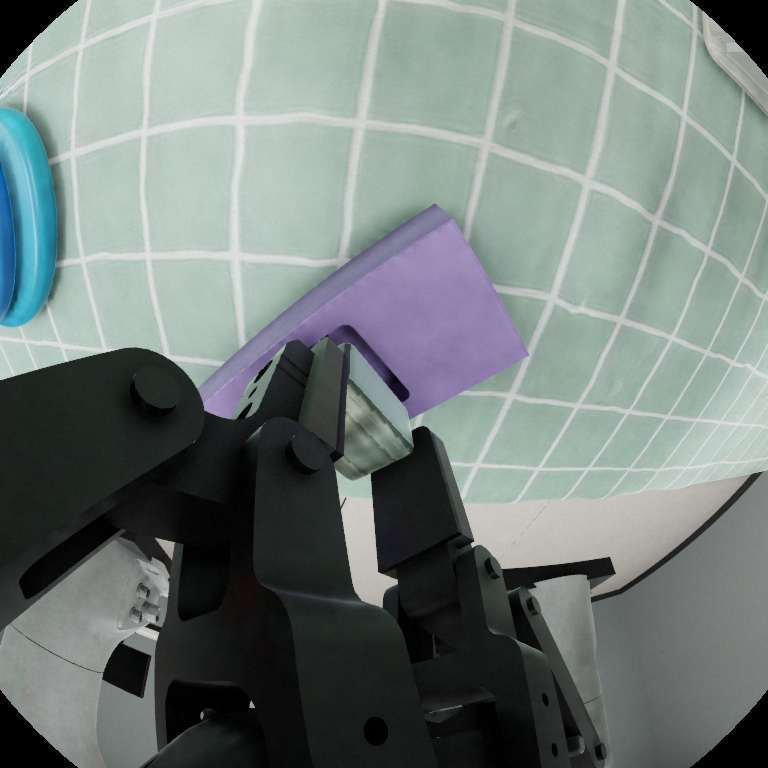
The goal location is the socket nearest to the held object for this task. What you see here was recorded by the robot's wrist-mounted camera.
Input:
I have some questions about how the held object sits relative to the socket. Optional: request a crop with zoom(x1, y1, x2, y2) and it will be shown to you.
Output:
zoom(230, 310, 470, 550)
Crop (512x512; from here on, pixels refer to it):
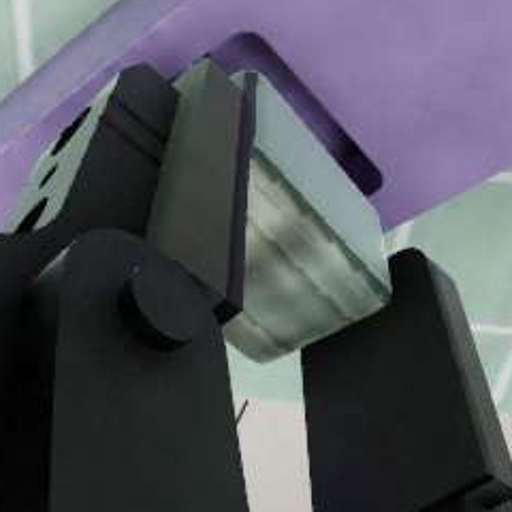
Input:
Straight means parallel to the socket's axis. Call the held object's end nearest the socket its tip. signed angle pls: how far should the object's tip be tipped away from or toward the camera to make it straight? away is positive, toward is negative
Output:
-3°
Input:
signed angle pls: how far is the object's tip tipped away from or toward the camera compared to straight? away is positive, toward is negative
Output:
+3°
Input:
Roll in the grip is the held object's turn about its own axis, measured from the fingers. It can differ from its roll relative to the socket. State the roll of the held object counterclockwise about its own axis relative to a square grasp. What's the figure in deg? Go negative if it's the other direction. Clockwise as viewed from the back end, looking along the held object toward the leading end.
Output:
-8
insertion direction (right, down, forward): [-0.01, -0.61, 0.79]
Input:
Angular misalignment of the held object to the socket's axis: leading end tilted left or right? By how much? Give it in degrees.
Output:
left, 3°
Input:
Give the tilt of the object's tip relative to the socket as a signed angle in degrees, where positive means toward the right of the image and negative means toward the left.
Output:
-3°
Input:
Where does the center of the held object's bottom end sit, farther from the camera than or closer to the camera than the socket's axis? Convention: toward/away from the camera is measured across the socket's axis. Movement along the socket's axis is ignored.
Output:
farther
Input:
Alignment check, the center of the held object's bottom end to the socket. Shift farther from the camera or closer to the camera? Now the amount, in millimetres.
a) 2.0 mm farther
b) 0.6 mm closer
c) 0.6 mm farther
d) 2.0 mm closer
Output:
d
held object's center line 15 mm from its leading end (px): (254, 253)
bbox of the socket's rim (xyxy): [118, 22, 391, 252]
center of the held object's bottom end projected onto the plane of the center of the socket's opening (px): (258, 162)
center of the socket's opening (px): (257, 151)
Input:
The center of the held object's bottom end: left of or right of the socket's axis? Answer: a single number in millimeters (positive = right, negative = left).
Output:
0.3
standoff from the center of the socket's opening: 4.0 mm
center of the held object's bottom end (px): (256, 179)
